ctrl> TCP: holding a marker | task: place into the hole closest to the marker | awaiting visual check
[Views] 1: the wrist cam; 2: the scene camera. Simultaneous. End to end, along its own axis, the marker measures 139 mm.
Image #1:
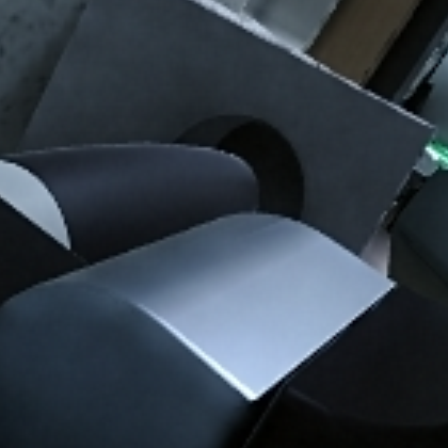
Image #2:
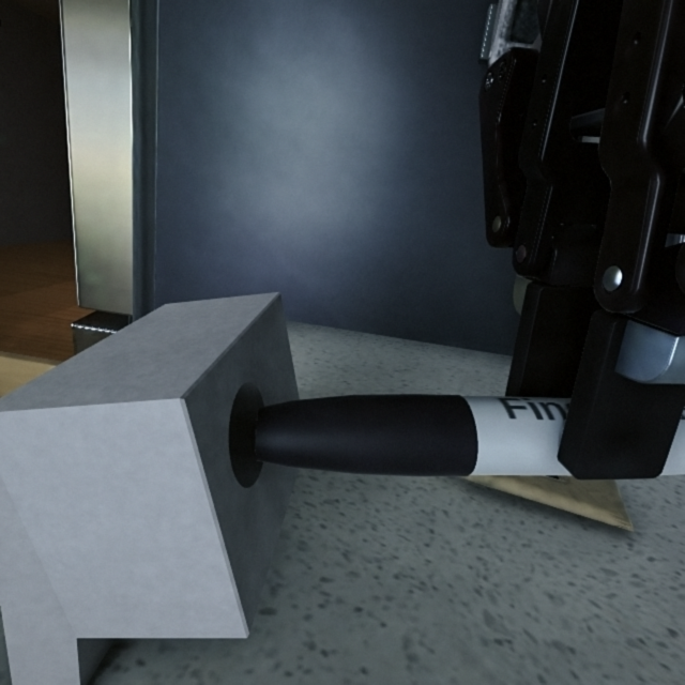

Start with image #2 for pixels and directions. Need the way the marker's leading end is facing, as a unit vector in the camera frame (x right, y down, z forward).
[-0.99, -0.02, -0.10]
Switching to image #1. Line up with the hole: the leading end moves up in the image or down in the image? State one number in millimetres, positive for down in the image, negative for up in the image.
0
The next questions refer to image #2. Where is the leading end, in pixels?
(257, 433)
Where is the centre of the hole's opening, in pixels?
(249, 432)
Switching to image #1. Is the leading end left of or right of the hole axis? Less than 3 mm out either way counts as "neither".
neither
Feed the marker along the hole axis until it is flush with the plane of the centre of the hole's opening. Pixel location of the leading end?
(226, 195)
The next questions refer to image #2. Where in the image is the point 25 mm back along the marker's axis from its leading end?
(359, 433)
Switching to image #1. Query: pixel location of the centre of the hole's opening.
(225, 197)
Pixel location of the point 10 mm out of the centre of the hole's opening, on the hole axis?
(210, 202)
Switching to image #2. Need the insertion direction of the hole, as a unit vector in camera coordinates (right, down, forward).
[-0.99, 0.09, 0.13]
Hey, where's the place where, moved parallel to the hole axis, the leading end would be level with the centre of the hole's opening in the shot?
(249, 434)
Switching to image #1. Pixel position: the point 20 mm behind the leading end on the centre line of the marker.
(156, 215)
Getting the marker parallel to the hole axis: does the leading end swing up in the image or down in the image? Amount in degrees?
4 deg down
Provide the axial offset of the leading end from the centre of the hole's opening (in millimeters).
2
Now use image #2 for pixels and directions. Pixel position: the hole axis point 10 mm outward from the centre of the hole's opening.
(289, 430)
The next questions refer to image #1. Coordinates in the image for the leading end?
(223, 196)
